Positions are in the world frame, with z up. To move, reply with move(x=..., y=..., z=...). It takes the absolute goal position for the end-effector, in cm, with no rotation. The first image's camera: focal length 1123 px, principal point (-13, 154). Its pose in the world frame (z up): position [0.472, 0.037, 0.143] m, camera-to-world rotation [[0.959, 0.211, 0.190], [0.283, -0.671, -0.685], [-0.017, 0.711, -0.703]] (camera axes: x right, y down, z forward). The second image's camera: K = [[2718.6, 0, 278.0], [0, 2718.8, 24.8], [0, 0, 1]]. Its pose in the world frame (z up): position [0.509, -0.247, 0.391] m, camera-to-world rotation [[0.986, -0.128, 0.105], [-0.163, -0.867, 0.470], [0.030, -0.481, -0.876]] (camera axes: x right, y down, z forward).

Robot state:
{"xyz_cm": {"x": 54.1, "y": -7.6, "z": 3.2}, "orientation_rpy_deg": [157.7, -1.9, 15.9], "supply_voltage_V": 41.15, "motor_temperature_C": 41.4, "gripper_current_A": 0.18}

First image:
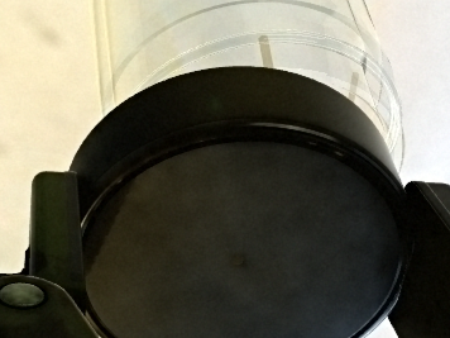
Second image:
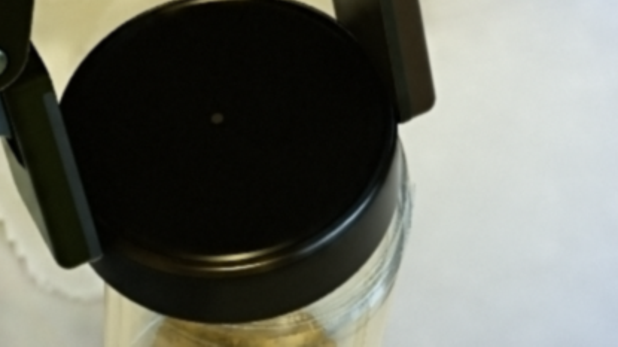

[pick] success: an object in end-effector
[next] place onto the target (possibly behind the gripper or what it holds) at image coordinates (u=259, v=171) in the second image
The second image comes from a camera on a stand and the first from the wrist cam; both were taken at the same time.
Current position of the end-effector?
{"x": 54.1, "y": -7.6, "z": 3.2}

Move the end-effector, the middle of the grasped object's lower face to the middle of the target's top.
move(x=54.6, y=-7.3, z=2.7)
